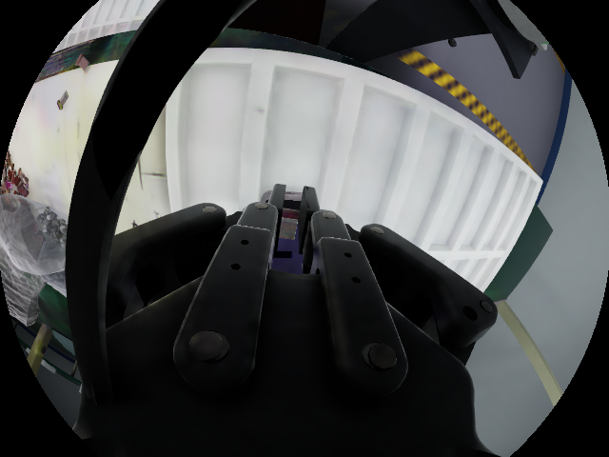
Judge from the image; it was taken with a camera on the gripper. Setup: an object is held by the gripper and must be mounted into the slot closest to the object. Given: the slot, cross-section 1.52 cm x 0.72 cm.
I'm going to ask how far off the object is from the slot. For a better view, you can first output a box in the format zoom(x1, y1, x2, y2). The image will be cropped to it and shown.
zoom(240, 180, 340, 280)
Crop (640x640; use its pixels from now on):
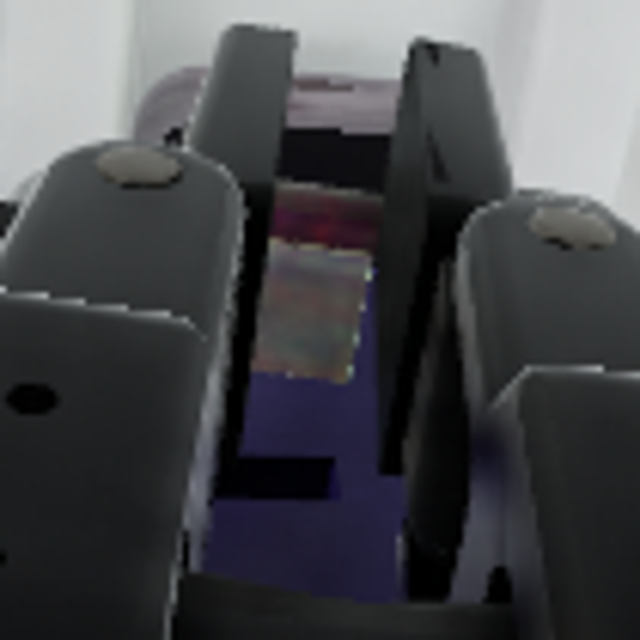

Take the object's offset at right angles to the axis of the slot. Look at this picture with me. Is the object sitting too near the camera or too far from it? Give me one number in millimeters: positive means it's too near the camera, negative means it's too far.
-2 mm

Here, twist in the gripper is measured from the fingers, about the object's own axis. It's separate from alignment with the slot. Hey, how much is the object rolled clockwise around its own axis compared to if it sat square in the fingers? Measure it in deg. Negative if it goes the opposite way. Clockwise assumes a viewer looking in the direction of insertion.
-1
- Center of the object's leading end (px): (298, 372)
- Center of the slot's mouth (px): (265, 476)
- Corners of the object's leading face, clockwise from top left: (249, 360), (348, 373), (348, 385), (248, 371)
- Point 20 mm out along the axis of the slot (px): (288, 312)
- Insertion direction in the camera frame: [-0.17, 0.84, 0.51]
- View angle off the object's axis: 56°

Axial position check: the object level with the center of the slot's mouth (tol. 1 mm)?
No
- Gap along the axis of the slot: 12 mm
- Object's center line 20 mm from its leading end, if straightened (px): (326, 193)
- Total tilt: 1°
